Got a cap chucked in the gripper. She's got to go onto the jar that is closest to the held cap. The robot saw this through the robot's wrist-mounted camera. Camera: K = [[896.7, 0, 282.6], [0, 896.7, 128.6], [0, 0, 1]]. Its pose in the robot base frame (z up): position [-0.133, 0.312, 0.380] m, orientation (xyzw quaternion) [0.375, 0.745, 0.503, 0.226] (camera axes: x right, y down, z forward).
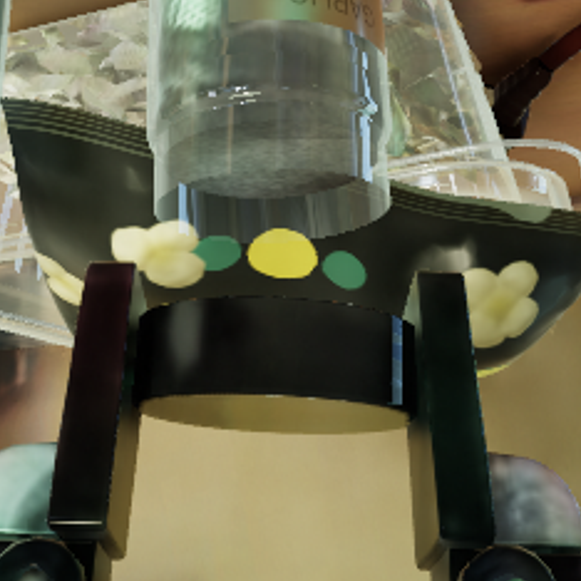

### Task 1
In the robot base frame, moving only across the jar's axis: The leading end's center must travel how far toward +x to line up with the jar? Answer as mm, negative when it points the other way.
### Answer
-0.3

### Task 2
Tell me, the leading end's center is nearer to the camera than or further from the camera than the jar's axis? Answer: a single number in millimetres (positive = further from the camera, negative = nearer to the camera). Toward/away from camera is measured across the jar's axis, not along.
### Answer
+0.5

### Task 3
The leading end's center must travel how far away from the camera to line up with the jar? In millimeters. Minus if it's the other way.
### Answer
-0.5

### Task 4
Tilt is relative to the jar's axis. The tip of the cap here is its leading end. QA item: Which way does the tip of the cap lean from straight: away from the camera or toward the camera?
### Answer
The tip leans 2.0° away from the camera.

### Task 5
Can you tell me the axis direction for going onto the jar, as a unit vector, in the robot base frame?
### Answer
[0.00, 0.00, -1.00]

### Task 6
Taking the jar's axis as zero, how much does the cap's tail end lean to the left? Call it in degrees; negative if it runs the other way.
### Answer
+4.9

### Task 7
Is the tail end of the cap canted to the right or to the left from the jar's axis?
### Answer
left

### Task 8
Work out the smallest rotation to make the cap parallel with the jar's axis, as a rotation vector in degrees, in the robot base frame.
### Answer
[-5, -1, 0]

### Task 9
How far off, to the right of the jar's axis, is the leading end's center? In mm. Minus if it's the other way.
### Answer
+0.2

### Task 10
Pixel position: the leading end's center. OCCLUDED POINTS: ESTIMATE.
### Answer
[278, 331]

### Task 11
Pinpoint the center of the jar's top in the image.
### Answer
[270, 163]

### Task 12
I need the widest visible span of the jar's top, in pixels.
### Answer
216 px

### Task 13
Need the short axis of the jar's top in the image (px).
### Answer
78 px

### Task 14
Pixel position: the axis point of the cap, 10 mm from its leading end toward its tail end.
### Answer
[275, 396]

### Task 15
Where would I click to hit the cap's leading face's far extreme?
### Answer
[279, 358]

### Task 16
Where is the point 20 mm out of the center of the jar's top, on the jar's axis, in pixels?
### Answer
[275, 279]

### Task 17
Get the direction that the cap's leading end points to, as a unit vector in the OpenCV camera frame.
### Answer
[0.05, -0.90, 0.42]

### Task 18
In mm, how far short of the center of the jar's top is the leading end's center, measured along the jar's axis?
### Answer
28.3 mm

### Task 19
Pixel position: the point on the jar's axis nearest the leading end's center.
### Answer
[277, 331]

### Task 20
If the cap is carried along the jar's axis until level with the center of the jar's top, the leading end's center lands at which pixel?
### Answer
[272, 164]
